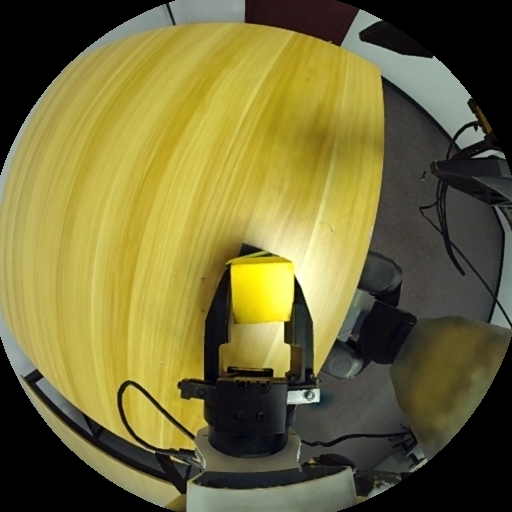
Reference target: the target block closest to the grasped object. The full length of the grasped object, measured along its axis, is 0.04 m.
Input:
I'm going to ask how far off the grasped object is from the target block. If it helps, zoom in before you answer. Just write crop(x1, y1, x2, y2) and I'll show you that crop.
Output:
crop(210, 180, 350, 320)
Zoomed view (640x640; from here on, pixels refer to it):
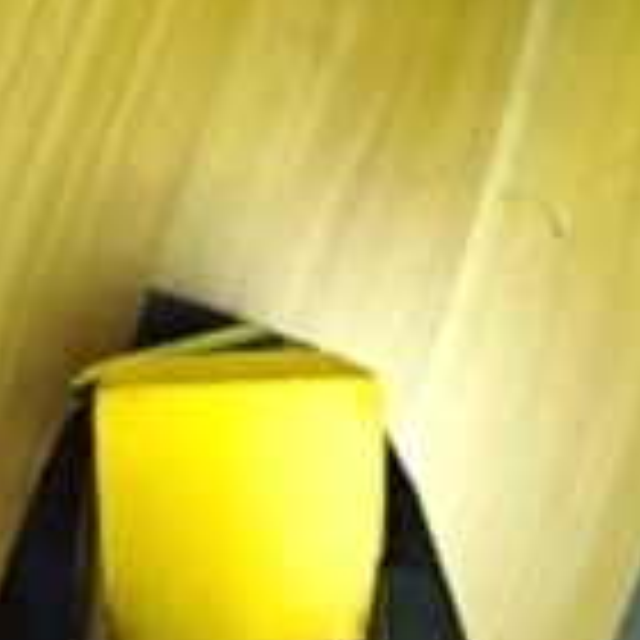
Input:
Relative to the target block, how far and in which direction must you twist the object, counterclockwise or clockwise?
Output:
Twist it 13° counterclockwise.
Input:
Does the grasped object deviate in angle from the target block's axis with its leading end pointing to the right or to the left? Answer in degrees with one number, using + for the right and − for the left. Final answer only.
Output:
0
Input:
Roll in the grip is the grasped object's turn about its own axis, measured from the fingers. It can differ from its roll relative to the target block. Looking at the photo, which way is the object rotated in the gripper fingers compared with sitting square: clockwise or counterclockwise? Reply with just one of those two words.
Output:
counterclockwise
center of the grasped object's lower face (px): (225, 461)
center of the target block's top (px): (202, 464)
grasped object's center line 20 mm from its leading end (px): (233, 488)
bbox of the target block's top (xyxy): [64, 328, 334, 592]
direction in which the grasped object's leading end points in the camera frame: [-0.04, -0.07, 1.00]
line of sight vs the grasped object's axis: 12°
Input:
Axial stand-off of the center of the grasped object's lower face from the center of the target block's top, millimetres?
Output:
Can't tell exactly when looking along the axis: roughly 0 to 5 mm. A side view would help.
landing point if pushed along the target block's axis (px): (225, 461)
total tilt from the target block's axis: 1°
